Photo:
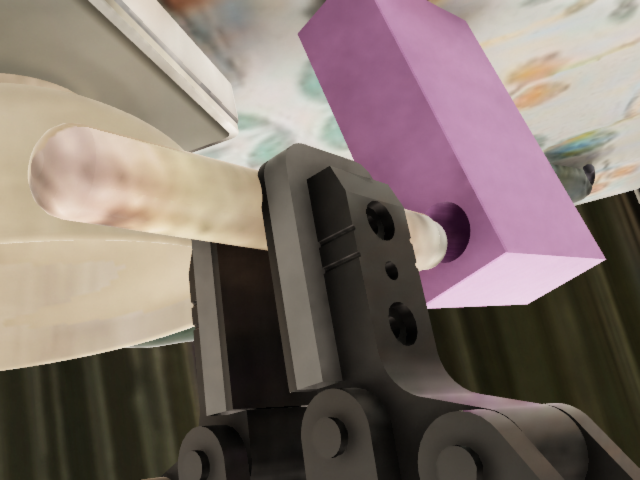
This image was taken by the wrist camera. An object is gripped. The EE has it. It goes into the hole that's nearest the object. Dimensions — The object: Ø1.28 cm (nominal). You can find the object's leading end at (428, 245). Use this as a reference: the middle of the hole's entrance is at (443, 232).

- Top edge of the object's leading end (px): (431, 220)
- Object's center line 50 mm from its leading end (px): (256, 209)
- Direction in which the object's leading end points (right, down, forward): [0.69, 0.12, 0.72]
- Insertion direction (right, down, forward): [0.70, 0.05, 0.71]
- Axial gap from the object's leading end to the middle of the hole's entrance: 2.2 mm
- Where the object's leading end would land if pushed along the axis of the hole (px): (434, 245)
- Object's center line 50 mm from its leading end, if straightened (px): (251, 232)
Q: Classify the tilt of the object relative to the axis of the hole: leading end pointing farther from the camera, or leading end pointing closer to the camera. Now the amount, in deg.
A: 0°
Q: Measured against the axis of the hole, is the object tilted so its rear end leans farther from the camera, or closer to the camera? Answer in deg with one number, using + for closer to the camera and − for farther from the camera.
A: 0
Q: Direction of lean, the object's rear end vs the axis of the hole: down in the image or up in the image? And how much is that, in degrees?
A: Up, 4°
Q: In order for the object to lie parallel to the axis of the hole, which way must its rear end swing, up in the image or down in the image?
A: Down
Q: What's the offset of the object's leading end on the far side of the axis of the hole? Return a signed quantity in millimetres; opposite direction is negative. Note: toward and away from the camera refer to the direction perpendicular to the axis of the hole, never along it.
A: 2.1
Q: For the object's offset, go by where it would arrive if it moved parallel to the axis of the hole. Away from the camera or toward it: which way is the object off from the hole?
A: away
